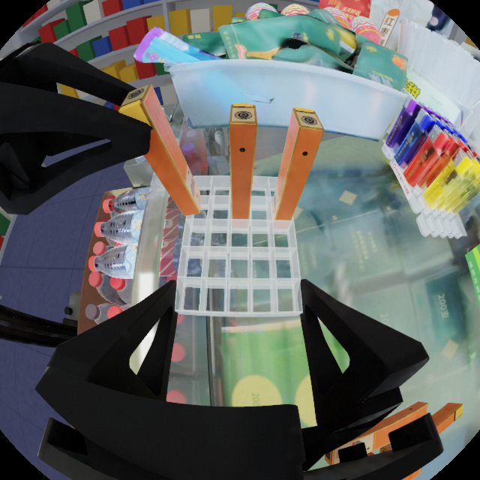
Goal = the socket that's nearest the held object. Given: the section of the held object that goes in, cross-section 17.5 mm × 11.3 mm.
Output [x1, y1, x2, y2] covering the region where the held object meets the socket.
[100, 90, 240, 230]
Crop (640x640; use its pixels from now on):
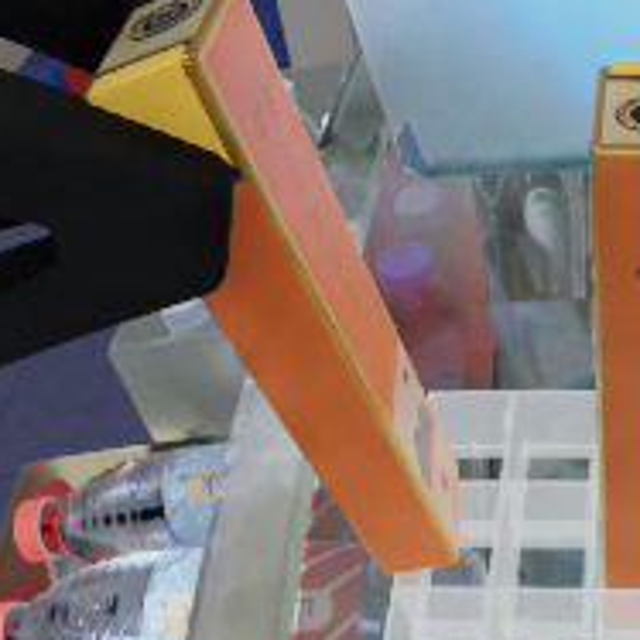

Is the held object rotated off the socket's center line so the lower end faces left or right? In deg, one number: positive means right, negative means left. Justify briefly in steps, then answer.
Lower end at (423, 519)
50 mm back along its center line: (284, 270)
If it were straight, that would be at (348, 239)
The difference has a component of 68.7 px left
At about 9.5 px/mm, that's 68.7 / 9.5 = 7.2 mm
Its rear end leans asin(7.2 / 50) = 8° that way, so its lower end points right
So: 8

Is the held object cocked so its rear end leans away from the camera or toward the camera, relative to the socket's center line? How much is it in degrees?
Toward, 2°

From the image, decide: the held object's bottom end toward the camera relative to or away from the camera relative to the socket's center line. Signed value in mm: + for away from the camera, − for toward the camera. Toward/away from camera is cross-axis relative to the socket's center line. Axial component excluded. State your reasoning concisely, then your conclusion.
Lower end at (423, 519), socket at (449, 533)
Gap along the axis ≈ 3.0 mm
Pushed straight in, it lands at (426, 532)
Its miss has a component of 7.7 px away from the camera
Scale that way ≈ 5.36 px/mm
Offset = 7.7 / 5.36 = 1.4 mm
So: 1.4

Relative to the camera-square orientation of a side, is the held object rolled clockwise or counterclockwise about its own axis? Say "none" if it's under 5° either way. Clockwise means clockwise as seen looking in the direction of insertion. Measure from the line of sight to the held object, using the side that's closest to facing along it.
Clockwise

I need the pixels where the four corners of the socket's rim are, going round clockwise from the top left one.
(415, 484), (499, 484), (488, 586), (397, 586)

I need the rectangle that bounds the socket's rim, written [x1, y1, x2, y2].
[397, 484, 499, 586]

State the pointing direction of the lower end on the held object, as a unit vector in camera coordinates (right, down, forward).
[0.11, 0.39, 0.91]
